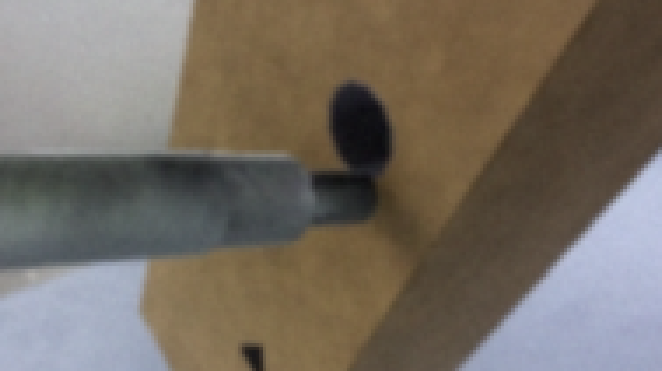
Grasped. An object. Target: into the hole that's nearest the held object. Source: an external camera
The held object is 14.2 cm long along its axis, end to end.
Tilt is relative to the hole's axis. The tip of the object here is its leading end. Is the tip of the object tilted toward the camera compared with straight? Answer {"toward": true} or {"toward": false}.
{"toward": false}
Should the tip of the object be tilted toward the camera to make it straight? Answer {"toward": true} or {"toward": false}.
{"toward": true}
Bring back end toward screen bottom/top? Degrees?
Toward screen bottom, 13°
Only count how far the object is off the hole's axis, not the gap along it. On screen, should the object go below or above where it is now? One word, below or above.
above
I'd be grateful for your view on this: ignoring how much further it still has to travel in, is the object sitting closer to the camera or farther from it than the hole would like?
farther
